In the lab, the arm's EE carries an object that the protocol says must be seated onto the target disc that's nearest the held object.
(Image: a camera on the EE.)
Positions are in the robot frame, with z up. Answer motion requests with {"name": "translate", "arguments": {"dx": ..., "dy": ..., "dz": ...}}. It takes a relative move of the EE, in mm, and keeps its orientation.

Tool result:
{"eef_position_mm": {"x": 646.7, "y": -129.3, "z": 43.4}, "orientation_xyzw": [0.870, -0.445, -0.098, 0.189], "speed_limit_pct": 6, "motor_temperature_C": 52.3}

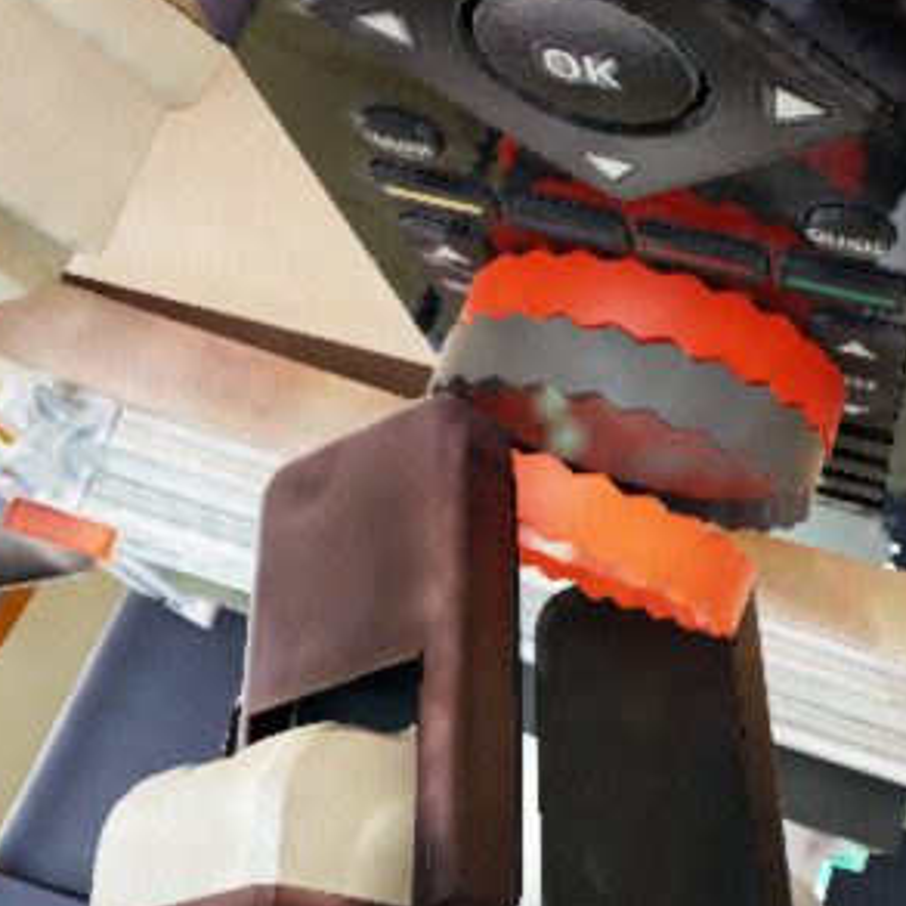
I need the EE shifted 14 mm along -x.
{"name": "translate", "arguments": {"dx": -14.0, "dy": 0.0, "dz": 0.0}}
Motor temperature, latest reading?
52.3 C
